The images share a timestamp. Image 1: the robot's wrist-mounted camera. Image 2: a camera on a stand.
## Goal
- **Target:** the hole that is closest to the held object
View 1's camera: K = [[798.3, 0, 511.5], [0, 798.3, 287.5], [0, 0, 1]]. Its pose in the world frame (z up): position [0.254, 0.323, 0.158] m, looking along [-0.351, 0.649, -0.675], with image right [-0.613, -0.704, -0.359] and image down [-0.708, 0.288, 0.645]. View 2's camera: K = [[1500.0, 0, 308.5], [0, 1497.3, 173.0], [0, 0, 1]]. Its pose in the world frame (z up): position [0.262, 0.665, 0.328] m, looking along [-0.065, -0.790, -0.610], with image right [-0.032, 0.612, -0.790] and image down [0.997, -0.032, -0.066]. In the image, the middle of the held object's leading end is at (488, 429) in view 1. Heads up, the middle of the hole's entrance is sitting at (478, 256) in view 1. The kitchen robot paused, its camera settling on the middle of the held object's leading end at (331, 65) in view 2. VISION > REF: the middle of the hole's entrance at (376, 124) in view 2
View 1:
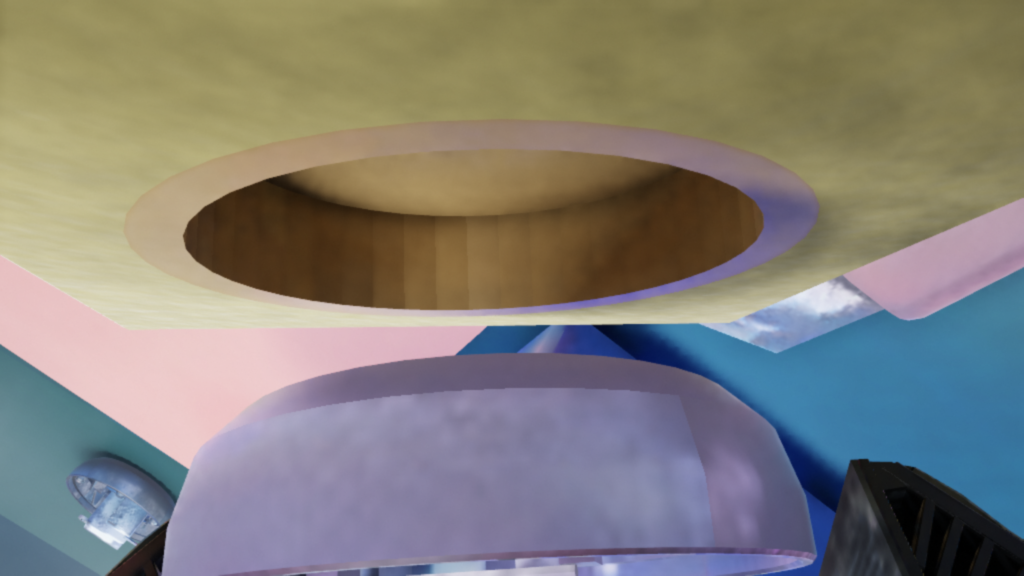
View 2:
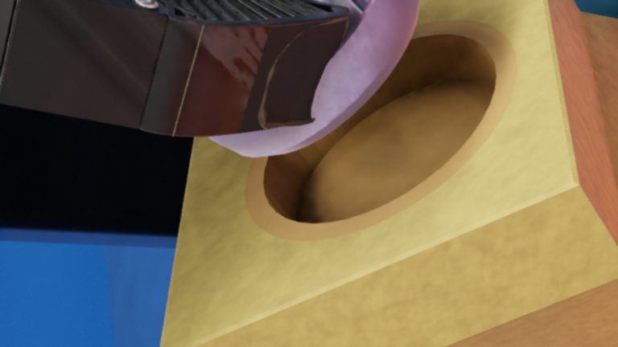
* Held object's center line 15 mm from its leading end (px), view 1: (493, 570)
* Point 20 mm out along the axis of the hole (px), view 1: (484, 426)
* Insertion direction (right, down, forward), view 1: [-0.04, -0.97, 0.22]
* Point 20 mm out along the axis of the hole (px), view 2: (334, 65)
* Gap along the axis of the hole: 20.3 mm
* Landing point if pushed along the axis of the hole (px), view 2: (373, 125)
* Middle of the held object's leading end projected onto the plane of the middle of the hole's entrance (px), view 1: (482, 254)
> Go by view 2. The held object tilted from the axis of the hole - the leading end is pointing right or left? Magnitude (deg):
Right, 10°
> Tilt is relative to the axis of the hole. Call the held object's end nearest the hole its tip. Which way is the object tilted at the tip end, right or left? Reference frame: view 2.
Right
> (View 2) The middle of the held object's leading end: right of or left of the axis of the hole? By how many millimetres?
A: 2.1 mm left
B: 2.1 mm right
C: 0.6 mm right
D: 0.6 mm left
D
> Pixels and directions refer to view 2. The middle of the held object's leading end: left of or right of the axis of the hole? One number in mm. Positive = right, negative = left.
-0.6
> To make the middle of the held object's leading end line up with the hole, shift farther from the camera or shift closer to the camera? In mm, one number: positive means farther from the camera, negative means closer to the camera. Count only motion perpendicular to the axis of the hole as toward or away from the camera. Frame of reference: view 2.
-0.5
